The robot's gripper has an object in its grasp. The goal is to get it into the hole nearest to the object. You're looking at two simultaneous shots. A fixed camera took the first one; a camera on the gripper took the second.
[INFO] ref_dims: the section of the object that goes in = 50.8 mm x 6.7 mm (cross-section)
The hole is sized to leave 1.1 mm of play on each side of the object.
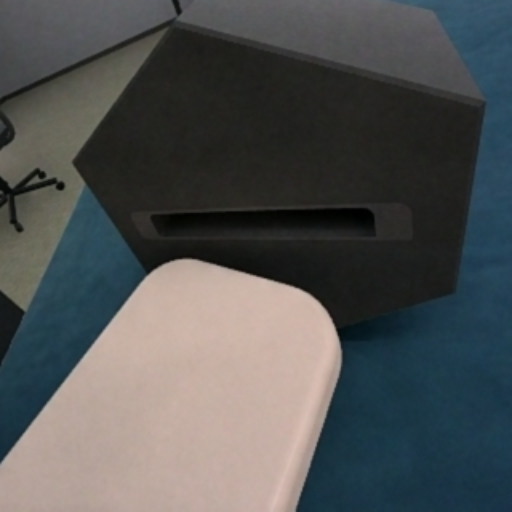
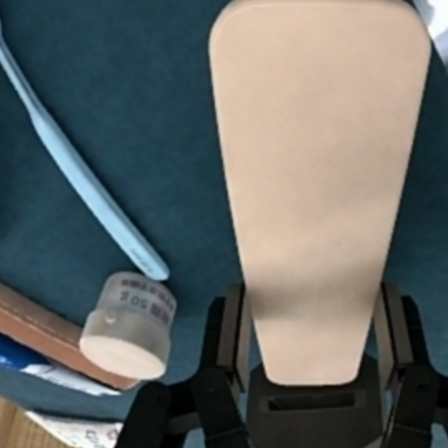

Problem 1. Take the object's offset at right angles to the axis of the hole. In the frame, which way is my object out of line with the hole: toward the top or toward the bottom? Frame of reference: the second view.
top

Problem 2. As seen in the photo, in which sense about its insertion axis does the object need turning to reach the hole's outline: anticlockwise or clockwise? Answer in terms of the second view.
clockwise

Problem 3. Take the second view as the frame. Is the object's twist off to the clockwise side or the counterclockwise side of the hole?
counterclockwise

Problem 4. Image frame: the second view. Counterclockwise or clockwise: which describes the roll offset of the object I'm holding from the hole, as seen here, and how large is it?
Counterclockwise, 2°.

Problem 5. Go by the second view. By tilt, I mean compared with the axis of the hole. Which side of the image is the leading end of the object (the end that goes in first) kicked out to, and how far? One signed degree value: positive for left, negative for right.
15°

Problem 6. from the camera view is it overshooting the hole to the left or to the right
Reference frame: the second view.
to the right
